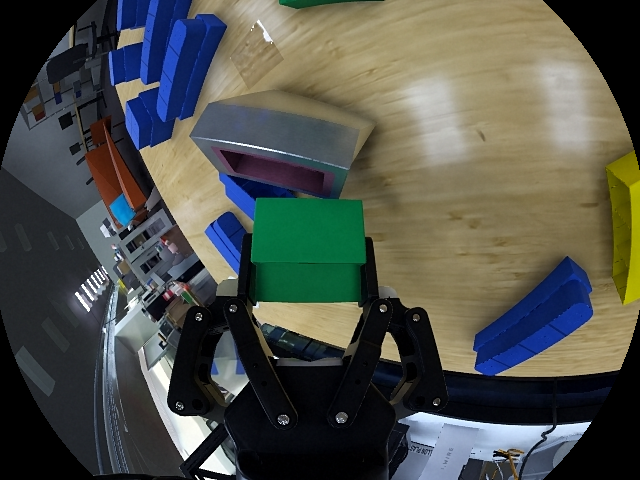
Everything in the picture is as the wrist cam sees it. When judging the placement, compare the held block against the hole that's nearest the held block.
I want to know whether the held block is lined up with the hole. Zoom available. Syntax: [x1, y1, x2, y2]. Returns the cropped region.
[200, 80, 470, 350]
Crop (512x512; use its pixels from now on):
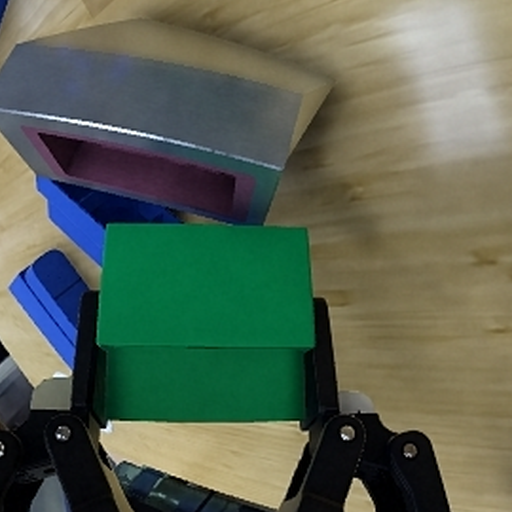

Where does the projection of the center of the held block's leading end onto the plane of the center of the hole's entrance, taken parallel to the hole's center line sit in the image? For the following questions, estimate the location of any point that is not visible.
[216, 210]

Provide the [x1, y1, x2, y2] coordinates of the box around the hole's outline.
[36, 132, 236, 216]

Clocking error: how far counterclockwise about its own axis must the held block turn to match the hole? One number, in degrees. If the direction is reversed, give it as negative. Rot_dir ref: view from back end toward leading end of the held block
1

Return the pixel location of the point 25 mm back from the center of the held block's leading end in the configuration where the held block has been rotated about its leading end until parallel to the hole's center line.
[184, 315]

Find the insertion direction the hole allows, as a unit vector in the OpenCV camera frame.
[0.27, -0.95, 0.16]

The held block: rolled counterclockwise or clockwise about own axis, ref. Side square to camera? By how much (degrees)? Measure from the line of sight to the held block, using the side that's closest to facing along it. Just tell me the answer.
Clockwise, 2 deg

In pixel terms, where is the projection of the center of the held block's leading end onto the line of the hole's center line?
[124, 209]

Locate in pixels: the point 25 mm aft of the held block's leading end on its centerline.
[205, 316]

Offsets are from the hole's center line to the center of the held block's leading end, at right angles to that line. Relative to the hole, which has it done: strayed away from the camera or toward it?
away

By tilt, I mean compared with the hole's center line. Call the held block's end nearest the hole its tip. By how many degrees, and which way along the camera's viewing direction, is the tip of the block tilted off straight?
10° away from the camera

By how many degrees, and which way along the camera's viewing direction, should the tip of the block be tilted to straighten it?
10° toward the camera

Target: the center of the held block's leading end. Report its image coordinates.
[206, 244]

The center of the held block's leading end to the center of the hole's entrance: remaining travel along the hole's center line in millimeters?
12.7 mm

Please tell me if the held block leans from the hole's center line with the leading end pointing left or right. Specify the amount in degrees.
Left, 14 deg

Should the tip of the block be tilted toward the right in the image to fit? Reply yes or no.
yes

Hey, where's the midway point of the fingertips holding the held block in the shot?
[205, 299]

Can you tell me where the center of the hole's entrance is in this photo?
[137, 174]

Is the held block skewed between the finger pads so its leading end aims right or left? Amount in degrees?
0 deg
